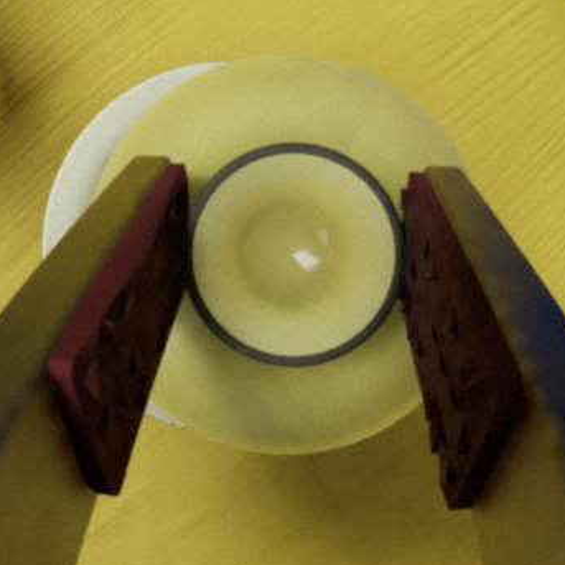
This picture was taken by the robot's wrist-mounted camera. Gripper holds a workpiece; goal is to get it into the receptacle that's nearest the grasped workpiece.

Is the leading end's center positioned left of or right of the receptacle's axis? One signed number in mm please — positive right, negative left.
+14.9
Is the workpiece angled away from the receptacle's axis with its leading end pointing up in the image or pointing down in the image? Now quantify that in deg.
0 degrees
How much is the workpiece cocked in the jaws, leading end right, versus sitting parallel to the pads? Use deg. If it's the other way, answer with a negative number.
-3
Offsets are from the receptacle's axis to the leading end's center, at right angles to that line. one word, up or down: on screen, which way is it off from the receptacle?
down
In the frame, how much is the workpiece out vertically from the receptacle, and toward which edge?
2.1 mm, toward the bottom edge
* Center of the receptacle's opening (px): [220, 244]
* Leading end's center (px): [288, 254]
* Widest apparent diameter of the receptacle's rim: 359 px
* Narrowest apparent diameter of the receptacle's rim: 352 px
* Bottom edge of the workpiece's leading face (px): [289, 451]
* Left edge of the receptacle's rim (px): [48, 242]
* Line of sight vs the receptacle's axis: 6 degrees
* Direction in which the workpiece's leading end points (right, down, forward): [-0.07, 0.06, 1.00]
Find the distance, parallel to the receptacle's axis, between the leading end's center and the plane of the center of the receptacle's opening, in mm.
Can't tell exactly when looking along the axis: roughly 23 to 36 mm. A side view would help.
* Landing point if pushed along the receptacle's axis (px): [285, 254]
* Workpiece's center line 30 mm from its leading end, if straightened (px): [294, 254]
